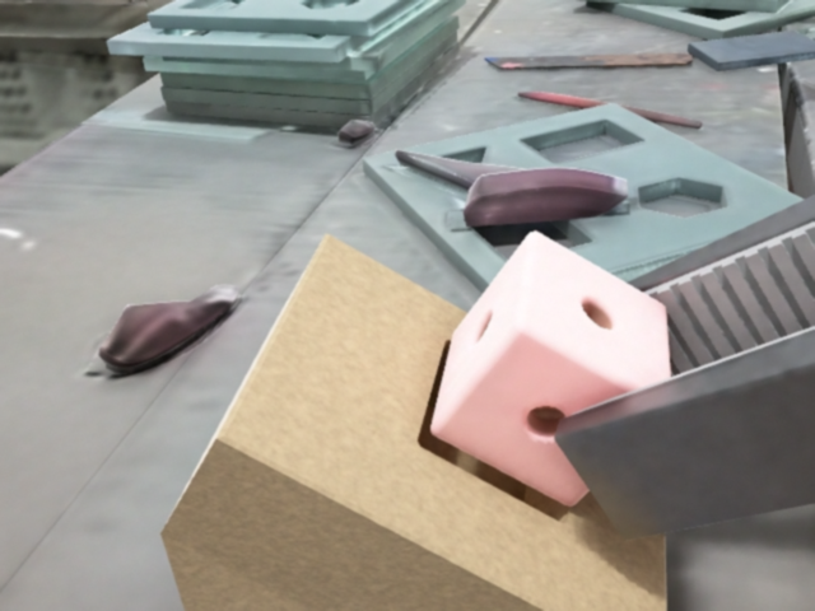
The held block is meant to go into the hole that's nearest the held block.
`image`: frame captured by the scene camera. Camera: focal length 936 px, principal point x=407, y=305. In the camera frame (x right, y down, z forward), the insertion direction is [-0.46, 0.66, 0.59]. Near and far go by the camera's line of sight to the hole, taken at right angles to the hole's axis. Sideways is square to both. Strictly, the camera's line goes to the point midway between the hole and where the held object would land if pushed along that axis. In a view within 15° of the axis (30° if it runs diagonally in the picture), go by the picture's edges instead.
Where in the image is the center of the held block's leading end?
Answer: x=508, y=417
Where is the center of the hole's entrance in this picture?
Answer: x=503, y=426
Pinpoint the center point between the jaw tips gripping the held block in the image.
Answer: x=622, y=404
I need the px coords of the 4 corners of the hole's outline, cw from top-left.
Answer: x=446, y=337, x=577, y=410, x=567, y=526, x=416, y=444
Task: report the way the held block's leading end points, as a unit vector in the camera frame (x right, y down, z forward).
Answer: [-0.46, 0.67, 0.58]
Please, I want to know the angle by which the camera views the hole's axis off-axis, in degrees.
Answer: 52°
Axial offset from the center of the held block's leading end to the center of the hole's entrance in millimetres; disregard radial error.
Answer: 0.3 mm
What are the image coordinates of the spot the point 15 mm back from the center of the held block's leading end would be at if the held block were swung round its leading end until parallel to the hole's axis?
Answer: x=552, y=367
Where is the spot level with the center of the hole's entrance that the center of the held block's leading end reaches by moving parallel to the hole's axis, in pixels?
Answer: x=507, y=418
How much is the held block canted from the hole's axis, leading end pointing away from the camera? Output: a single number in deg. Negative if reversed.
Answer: -1
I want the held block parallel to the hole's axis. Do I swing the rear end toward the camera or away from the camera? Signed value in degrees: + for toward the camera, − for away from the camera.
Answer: 1
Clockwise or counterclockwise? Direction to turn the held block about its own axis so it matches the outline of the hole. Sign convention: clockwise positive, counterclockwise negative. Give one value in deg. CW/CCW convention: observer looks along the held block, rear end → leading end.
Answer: 1
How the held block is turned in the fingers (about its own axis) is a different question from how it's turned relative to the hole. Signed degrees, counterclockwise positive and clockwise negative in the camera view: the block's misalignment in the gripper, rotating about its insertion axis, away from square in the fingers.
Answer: 8°
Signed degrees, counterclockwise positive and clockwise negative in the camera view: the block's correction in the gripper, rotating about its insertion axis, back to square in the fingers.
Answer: -8°
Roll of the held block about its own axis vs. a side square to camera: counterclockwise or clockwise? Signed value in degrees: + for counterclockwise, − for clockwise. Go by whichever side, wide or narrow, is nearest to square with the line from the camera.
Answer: 21
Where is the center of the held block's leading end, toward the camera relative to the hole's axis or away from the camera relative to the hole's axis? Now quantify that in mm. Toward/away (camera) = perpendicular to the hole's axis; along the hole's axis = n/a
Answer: Away, 2.6 mm
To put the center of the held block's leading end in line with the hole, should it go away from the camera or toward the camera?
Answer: Toward
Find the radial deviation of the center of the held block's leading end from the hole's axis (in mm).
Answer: 2.6 mm
